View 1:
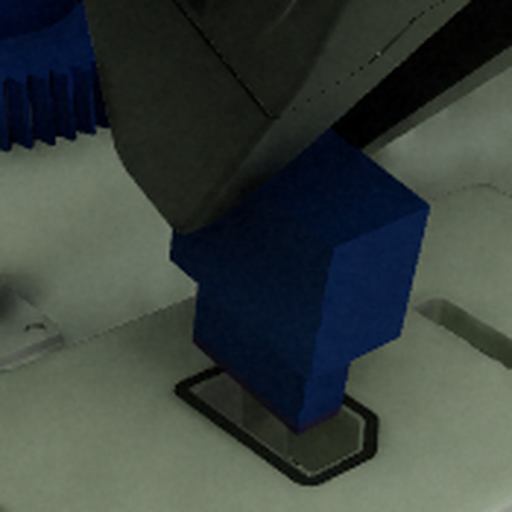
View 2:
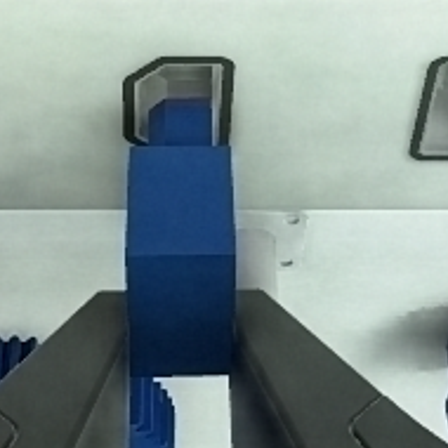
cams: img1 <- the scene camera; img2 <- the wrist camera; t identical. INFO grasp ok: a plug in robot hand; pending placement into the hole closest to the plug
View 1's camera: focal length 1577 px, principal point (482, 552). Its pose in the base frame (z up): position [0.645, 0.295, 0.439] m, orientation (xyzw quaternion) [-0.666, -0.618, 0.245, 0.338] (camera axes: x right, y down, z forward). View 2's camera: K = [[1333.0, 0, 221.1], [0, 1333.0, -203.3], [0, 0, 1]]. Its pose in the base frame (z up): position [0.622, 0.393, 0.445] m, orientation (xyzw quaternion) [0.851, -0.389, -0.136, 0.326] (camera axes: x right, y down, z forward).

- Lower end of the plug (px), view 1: (272, 373)
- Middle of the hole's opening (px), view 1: (283, 412)
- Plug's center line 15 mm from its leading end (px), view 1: (290, 259)
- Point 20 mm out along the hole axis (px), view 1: (285, 244)
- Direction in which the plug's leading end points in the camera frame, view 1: [-0.21, 0.65, 0.73]
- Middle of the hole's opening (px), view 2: (179, 111)
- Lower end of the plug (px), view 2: (179, 145)
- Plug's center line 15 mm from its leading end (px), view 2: (180, 238)
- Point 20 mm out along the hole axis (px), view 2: (179, 251)
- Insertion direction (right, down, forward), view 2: [-0.02, -0.66, 0.75]
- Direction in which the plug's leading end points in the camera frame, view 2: [-0.03, -0.52, 0.85]
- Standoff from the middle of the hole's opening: 4.0 mm
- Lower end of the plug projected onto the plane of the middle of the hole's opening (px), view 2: (180, 119)
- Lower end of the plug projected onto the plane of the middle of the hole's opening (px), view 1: (272, 404)
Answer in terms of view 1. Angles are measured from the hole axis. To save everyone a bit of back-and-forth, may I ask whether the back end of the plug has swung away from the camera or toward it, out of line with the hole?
Toward
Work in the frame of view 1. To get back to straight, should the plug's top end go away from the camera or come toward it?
Away
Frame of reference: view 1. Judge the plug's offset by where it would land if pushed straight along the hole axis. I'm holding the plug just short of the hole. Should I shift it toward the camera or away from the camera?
I should shift it toward the camera.
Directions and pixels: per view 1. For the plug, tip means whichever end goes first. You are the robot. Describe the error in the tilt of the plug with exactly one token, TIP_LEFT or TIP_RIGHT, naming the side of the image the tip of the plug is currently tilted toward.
TIP_LEFT
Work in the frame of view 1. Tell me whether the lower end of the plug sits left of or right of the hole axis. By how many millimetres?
1.2 mm left
